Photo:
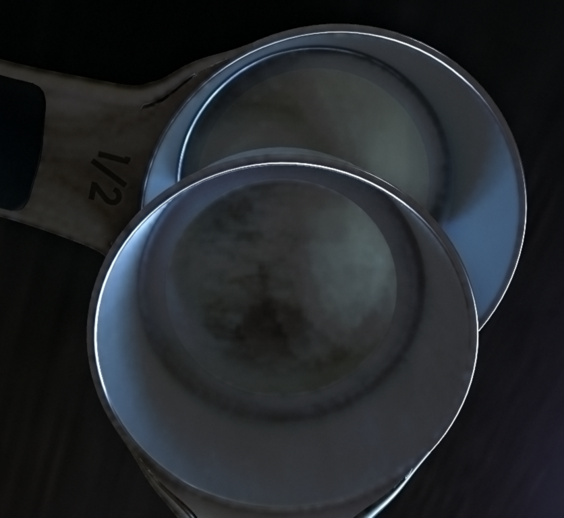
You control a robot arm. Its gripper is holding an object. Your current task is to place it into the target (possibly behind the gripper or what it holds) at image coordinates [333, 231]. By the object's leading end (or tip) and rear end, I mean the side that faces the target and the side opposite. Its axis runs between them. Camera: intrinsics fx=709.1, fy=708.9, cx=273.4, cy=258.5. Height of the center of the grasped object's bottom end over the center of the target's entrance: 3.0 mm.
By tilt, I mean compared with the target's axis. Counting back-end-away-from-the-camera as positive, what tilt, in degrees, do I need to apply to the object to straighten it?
3 degrees
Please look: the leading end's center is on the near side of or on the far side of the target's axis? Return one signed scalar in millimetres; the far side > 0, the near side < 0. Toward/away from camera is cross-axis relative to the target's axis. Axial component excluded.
7.4
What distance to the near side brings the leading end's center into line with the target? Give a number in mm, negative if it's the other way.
7.4
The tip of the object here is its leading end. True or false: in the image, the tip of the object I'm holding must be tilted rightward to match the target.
False
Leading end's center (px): [281, 291]
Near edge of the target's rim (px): [281, 40]
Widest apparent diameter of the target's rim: 380 px
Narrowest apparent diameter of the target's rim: 357 px
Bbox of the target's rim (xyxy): [142, 33, 518, 396]
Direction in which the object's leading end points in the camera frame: [0.00, -0.30, 0.95]
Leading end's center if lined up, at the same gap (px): [335, 236]
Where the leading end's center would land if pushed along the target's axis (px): [280, 285]
